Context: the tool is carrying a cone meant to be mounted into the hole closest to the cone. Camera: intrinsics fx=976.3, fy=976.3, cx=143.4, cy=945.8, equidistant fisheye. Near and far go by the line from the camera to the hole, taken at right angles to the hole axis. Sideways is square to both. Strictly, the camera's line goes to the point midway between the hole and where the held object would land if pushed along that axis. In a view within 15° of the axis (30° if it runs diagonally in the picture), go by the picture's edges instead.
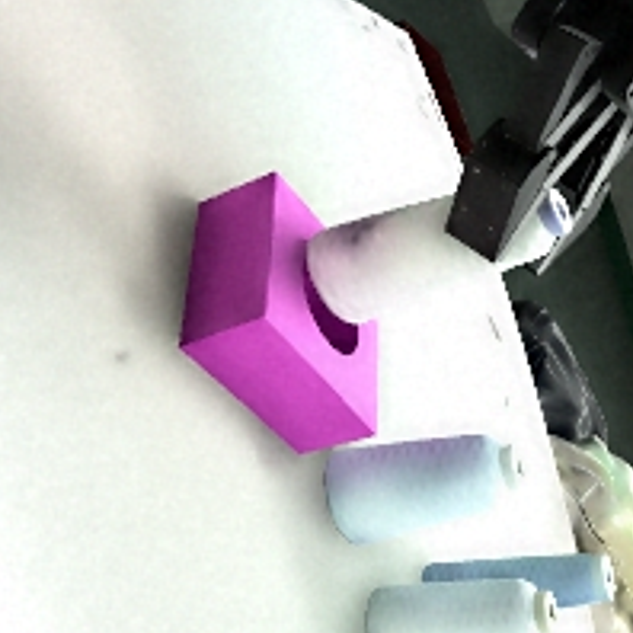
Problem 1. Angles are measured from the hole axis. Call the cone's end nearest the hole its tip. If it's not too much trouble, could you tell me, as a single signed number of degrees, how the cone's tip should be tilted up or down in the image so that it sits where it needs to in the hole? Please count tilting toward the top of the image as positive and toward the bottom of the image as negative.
+2°

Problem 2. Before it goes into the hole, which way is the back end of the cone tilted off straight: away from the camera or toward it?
The back end is tilted 8° toward the camera.

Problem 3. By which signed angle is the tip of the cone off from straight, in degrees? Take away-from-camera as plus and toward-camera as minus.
+8°

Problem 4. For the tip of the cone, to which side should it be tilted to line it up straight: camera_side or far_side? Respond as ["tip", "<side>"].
["tip", "camera_side"]

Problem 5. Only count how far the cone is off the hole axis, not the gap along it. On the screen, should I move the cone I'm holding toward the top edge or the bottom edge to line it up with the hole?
bottom

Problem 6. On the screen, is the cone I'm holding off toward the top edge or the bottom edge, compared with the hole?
top

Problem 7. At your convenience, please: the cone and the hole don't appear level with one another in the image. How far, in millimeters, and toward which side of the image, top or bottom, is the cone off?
Toward the top, 12 mm
